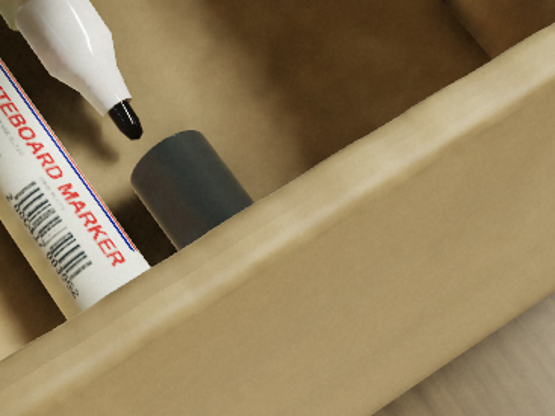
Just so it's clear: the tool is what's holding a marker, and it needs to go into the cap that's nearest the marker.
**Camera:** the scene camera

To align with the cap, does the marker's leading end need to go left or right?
Right

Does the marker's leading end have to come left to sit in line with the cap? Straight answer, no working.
No

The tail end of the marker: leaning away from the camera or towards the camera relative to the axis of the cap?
Towards

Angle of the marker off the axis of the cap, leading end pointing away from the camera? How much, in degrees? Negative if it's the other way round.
+15

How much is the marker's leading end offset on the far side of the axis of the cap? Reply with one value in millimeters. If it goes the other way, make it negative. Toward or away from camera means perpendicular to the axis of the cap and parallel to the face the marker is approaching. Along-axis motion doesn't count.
+0.9
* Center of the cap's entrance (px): (167, 161)
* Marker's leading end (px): (139, 139)
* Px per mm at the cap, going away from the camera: 2.5
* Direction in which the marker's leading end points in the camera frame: [0.57, 0.82, 0.04]
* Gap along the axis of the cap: 6.6 mm
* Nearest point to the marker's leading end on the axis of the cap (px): (145, 132)
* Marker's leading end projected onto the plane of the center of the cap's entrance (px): (160, 168)
